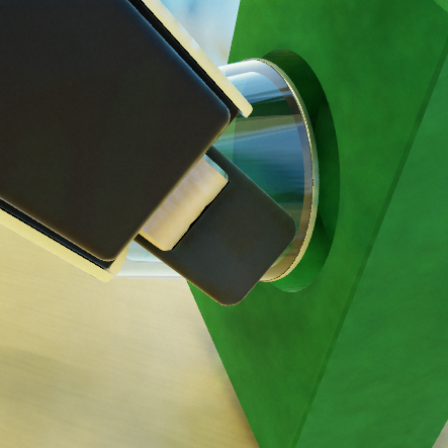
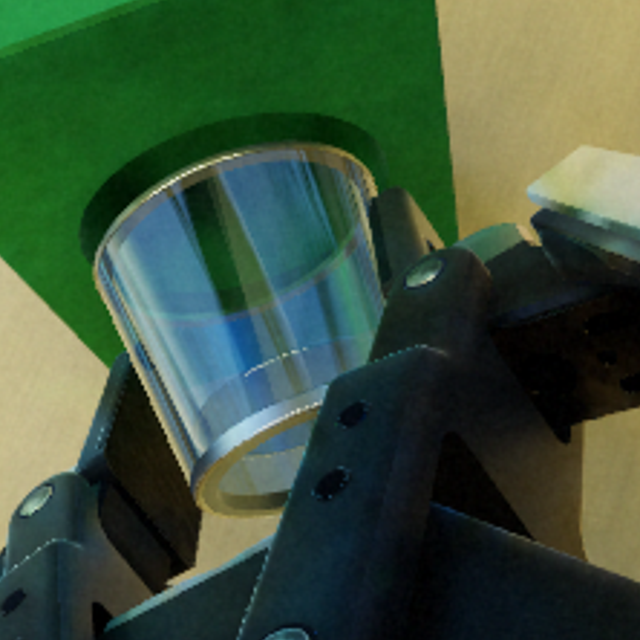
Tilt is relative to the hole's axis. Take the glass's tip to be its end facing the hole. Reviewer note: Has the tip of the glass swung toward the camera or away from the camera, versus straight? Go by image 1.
The tip has swung 5.3° away from the camera.
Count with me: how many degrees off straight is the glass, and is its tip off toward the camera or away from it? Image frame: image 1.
5.3 degrees, away from the camera.
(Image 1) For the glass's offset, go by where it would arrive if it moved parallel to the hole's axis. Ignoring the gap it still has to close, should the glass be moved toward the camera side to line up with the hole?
Yes
